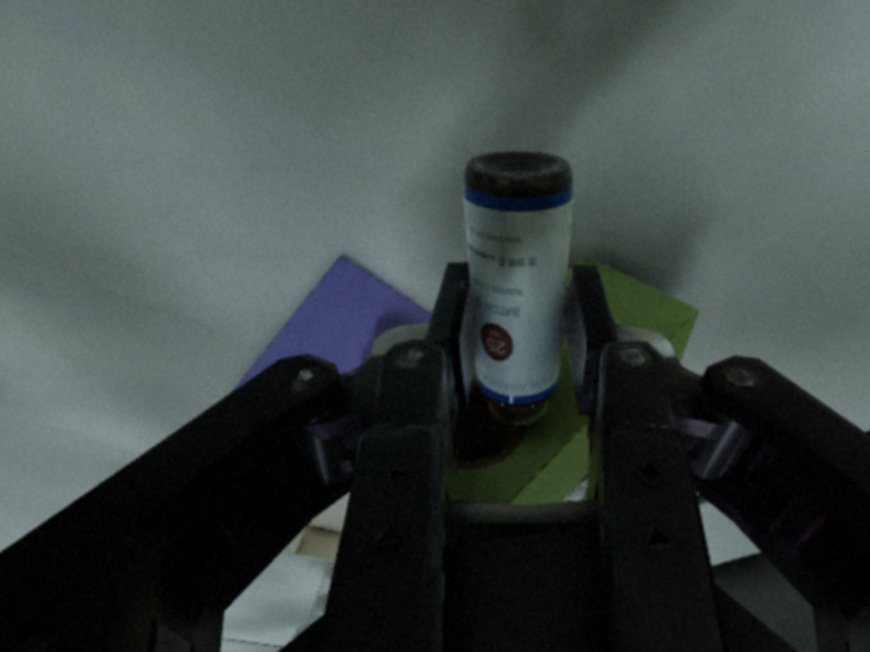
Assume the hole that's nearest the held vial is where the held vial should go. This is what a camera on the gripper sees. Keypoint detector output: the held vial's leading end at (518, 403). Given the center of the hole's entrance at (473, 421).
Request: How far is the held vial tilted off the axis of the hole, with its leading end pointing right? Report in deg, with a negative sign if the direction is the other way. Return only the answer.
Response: -2
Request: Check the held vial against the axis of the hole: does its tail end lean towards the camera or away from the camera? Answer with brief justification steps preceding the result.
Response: If it were straight, the held vial would be seen about 38° from end-on
It's seen about 47° from end-on
Its tail end leans 47 - 38 = 9° away from the camera, so its leading end points towards the camera
So: Away
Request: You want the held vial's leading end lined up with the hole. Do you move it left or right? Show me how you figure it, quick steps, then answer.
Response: Leading end at (518, 403), hole at (473, 421)
Gap along the axis ≈ 4.7 mm
Pushed straight in, it lands at (518, 412)
Its miss has a component of 45.8 px right
Scale that way ≈ 3.16 px/mm
Offset = 45.8 / 3.16 = 14.5 mm
So: Left
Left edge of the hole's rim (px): (427, 425)
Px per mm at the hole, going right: 3.2
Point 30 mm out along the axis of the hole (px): (462, 354)
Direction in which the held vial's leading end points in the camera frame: [-0.01, 0.78, 0.63]
